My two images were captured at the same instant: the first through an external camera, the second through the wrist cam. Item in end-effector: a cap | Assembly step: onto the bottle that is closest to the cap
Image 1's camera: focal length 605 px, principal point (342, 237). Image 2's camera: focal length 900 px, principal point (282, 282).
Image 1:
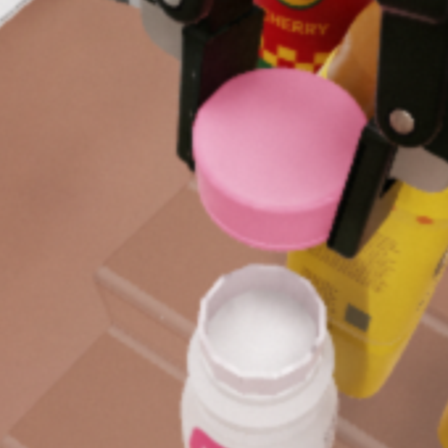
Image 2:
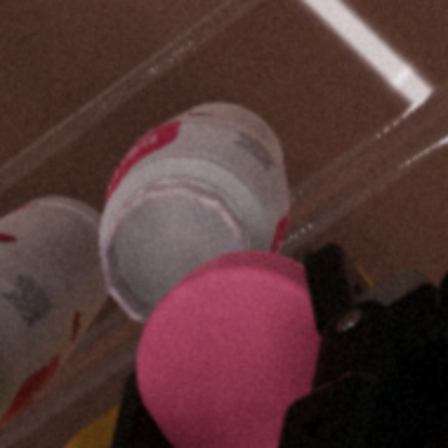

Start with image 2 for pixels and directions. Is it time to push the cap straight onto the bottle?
No. Swing the cap's rear end 6° right and 3° toward the bottom of the picture, pivoting on its leading end. Move the cap 19 mm left and 11 mm toward the top of the picture. Then slide it straight on.
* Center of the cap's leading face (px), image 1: (281, 180)
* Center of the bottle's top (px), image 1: (263, 318)
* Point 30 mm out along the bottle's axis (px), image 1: (264, 256)
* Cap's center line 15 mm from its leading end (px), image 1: (283, 143)
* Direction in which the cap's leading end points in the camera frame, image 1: [-0.11, 0.47, 0.88]
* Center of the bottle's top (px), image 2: (174, 261)
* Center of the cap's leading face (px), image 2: (254, 347)
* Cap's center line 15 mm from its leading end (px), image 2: (244, 368)
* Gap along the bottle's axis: 31 mm
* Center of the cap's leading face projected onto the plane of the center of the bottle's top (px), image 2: (256, 307)
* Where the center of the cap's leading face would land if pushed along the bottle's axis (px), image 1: (277, 250)
